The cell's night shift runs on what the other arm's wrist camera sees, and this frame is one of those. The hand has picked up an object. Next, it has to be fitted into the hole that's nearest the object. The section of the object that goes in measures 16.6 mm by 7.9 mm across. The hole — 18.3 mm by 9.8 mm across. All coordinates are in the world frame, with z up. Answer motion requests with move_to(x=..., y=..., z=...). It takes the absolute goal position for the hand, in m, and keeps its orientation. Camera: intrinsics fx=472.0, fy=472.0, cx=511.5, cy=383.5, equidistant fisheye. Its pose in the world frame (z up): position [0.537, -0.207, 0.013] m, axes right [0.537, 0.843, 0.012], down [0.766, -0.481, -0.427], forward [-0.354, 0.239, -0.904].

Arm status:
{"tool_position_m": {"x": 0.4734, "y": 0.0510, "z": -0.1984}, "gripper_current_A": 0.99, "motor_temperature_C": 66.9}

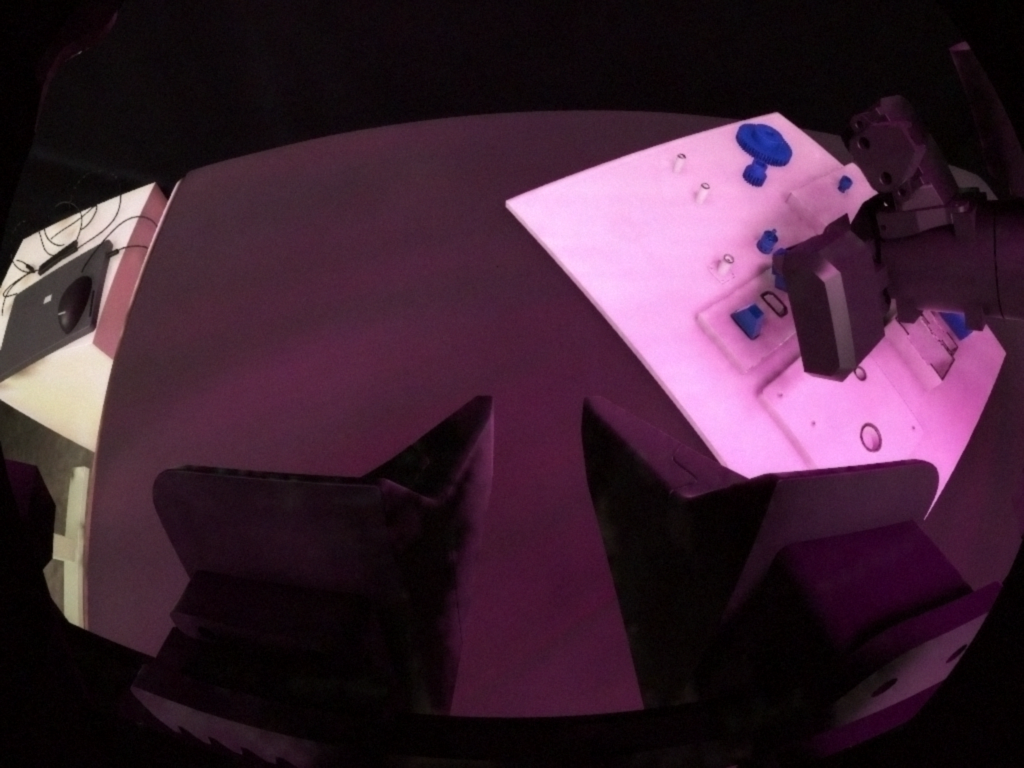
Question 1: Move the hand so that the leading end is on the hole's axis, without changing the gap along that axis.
move_to(x=0.4730, y=0.0518, z=-0.1984)

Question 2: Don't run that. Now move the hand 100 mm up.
move_to(x=0.4734, y=0.0510, z=-0.0984)
